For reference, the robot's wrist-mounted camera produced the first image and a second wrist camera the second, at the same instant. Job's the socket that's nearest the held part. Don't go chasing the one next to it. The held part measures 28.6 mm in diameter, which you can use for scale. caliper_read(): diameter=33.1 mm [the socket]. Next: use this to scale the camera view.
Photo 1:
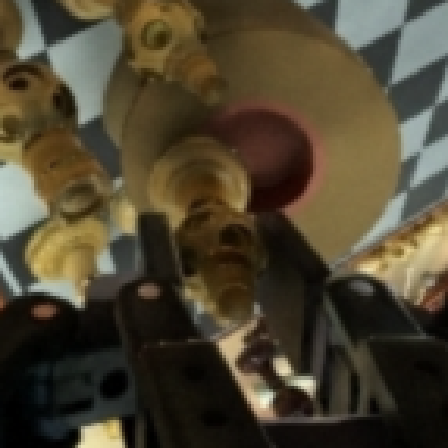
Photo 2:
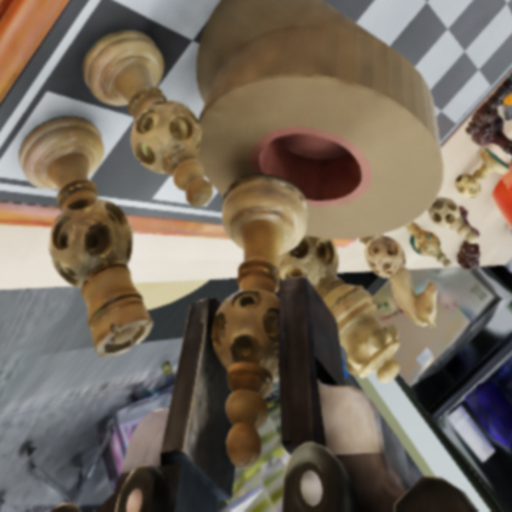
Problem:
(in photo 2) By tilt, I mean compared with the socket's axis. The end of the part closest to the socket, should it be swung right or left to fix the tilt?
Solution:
It should be swung right.

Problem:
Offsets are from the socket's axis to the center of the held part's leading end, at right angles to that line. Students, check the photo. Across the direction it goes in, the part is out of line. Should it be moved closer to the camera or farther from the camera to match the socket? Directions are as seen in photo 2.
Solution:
Closer

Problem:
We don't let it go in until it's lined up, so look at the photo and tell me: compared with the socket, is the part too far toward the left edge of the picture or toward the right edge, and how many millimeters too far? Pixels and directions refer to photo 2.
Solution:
Toward the left edge, 12.1 mm

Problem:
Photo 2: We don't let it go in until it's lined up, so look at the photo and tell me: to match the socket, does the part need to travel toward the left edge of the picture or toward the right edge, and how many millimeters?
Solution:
Toward the right edge, 12.1 mm

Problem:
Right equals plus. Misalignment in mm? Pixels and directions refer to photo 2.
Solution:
-12.1 mm

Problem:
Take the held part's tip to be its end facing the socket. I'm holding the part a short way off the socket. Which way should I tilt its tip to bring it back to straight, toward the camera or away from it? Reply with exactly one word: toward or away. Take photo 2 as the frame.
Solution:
toward

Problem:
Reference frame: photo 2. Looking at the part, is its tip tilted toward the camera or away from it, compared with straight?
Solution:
away
